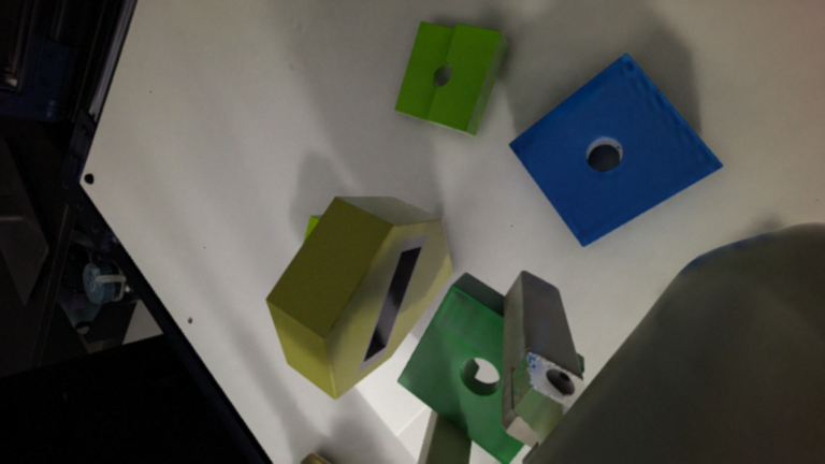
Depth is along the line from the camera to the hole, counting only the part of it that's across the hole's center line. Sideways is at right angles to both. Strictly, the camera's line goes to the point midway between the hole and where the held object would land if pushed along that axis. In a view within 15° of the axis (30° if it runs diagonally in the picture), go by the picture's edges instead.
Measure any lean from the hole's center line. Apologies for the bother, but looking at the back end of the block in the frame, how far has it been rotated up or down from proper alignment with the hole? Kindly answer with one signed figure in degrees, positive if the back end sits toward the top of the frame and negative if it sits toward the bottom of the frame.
-5.0°
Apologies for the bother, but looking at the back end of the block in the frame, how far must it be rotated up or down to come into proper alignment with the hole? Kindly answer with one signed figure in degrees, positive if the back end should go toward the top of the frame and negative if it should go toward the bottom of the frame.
+5.0°
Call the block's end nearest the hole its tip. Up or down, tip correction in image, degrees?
Down 5.0°
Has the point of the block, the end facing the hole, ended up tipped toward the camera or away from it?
Toward the camera
